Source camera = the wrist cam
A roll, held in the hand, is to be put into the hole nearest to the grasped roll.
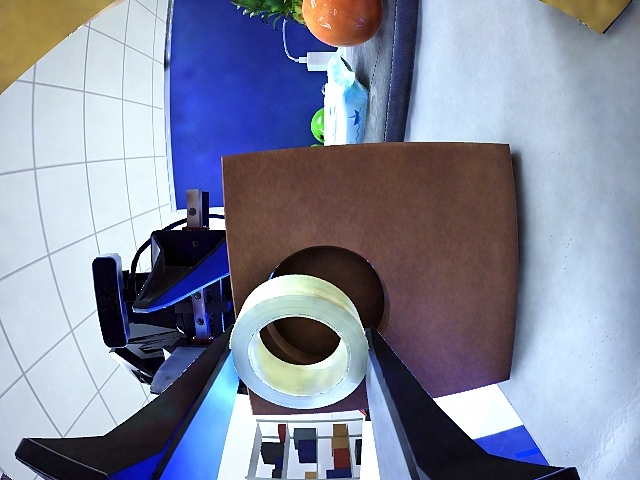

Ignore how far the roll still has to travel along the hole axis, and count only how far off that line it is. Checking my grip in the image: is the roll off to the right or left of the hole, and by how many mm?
Left, 9.5 mm

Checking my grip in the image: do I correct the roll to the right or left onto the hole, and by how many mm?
Right, 9.5 mm

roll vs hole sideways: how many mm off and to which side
9.5 mm, left

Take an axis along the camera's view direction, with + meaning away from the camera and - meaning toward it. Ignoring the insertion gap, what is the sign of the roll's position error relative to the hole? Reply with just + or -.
+

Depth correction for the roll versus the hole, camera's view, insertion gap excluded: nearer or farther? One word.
nearer

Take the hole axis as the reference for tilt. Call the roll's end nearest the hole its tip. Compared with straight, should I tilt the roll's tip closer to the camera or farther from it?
Farther from the camera.

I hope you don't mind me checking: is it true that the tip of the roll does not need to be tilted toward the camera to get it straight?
Yes

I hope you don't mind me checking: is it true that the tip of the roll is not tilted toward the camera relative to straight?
No
